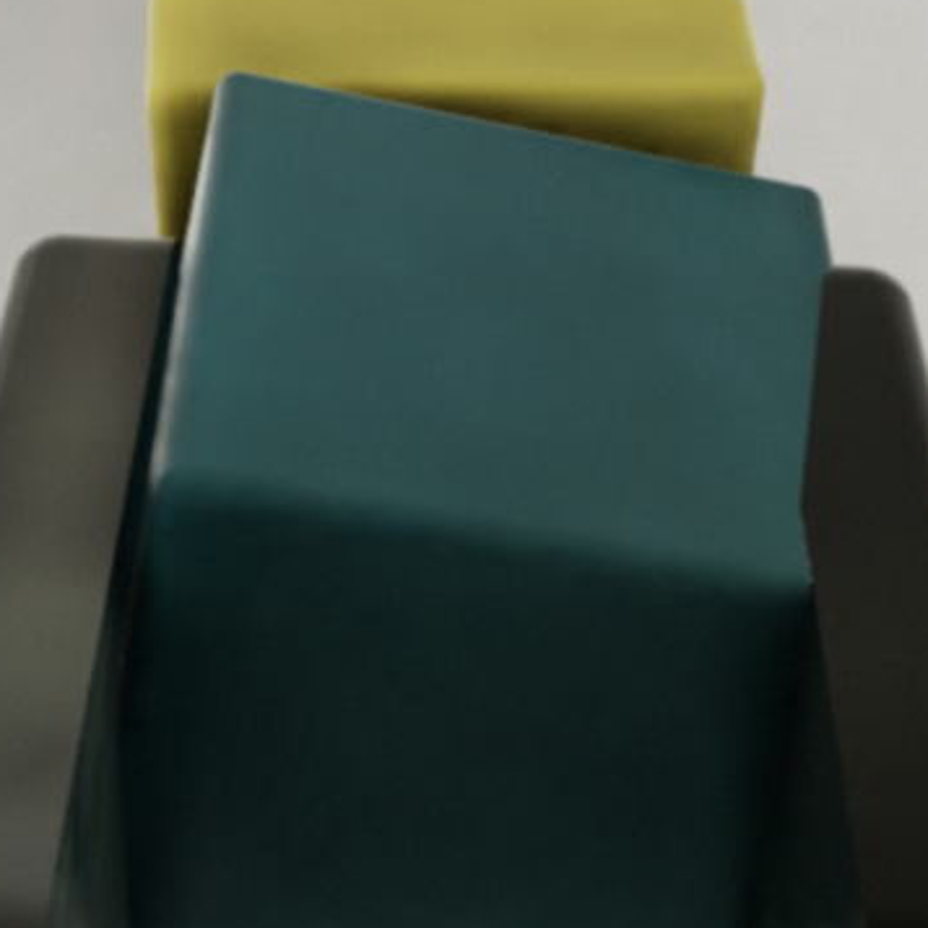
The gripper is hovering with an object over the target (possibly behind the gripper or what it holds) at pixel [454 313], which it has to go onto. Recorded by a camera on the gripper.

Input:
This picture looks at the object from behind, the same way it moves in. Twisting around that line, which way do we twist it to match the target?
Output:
Counterclockwise.
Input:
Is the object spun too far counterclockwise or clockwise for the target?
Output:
Clockwise
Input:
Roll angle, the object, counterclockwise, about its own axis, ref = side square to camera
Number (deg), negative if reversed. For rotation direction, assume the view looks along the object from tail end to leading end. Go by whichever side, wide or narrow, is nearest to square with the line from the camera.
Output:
-12.5
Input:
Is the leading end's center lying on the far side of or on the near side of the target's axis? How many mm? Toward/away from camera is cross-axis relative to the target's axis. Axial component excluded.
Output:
far side, 0.2 mm
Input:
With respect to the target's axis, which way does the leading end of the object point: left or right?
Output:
right
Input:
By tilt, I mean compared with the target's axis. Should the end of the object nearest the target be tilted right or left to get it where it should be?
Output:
left
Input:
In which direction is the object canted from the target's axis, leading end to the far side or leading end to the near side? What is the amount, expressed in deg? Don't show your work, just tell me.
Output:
far side, 7.9°
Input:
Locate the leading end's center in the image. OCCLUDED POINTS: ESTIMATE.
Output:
(459, 360)
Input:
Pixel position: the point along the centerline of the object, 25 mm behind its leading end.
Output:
(454, 789)
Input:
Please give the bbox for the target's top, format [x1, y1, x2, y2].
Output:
[140, 82, 774, 512]
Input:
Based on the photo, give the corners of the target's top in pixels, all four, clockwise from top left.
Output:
(140, 94), (774, 82), (713, 494), (177, 512)
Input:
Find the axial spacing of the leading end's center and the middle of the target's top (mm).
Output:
2.7 mm
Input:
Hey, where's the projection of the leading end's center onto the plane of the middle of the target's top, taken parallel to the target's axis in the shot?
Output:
(455, 316)
